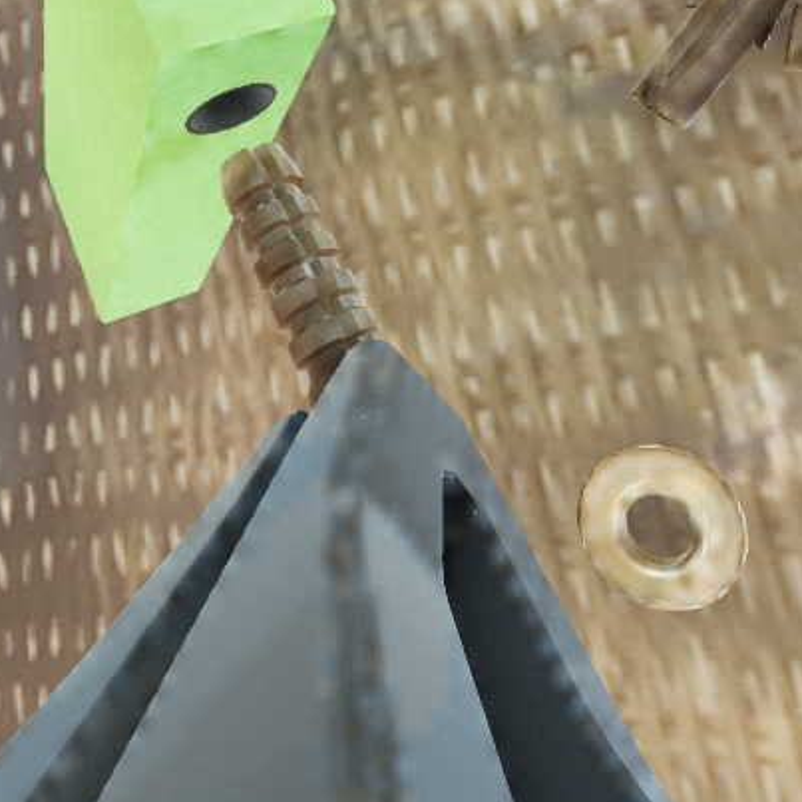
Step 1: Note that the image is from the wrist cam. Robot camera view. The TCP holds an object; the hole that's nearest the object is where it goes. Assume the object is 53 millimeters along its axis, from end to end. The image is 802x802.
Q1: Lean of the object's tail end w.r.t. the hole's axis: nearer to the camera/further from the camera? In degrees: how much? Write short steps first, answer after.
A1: If it were straight, the object would be seen about 71° from end-on
It's seen about 66° from end-on
Its tail end leans 71 - 66 = 5° nearer to the camera, so its leading end points further from the camera
So: Nearer, 5°

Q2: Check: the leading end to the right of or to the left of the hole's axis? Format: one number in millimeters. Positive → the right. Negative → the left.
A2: -0.5

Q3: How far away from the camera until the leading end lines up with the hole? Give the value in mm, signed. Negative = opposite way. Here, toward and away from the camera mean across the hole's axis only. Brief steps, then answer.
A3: Leading end at x=248, y=158, hole at x=231, y=109
Gap along the axis ≈ 7.4 mm
Pushed straight in, it lands at x=223, y=102
Its miss has a component of 9.9 px nearer to the camera
Scale that way ≈ 3.31 px/mm
Offset = 9.9 / 3.31 = 3.0 mm
So: 3.0

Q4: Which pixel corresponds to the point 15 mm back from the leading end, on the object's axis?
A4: x=303, y=275

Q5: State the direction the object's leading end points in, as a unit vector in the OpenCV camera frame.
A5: [-0.41, -0.83, 0.37]

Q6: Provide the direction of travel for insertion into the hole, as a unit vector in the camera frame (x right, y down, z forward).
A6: [-0.40, -0.88, 0.28]

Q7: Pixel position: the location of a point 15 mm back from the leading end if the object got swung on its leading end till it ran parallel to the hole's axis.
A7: x=301, y=280
